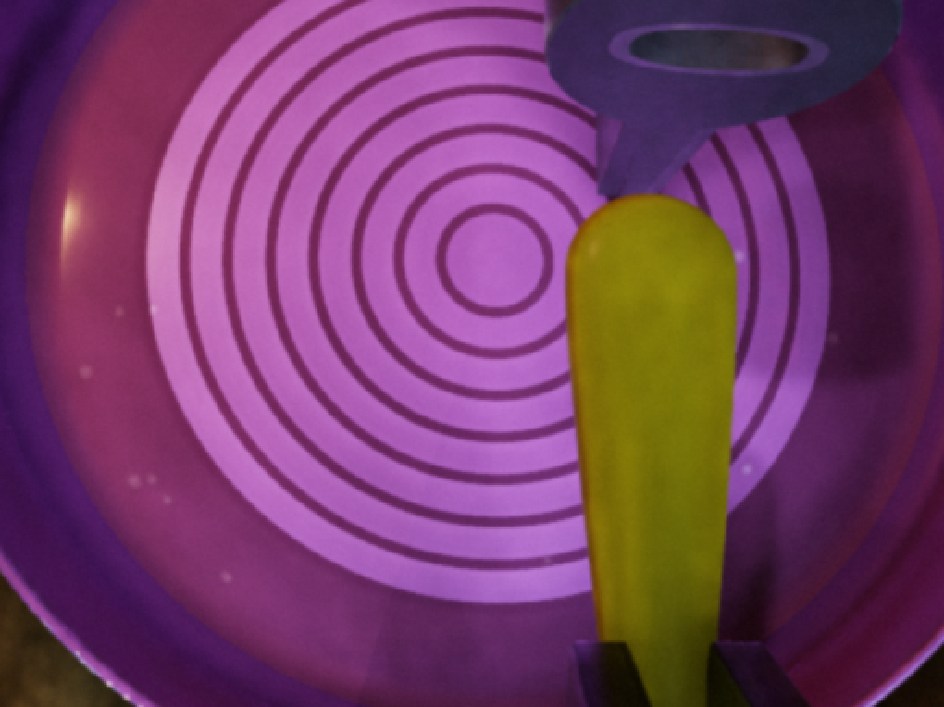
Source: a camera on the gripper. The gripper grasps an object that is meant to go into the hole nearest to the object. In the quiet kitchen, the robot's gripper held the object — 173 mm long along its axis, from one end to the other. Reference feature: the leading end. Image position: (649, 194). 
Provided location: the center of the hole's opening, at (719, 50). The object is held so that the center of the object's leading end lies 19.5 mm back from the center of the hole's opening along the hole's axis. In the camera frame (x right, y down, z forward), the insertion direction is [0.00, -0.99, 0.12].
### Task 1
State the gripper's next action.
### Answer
Tilt the object's rear end 6 degrees nearer to the camera, pivoting on its leading end. Shift the object 9.6 mm to the right. Then guide it straight in.
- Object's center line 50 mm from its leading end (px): (653, 572)
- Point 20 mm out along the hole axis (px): (723, 194)
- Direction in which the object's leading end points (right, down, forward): [-0.01, -1.00, 0.02]
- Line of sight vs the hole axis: 62 degrees
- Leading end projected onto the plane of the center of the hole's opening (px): (646, 56)
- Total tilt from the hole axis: 6 degrees
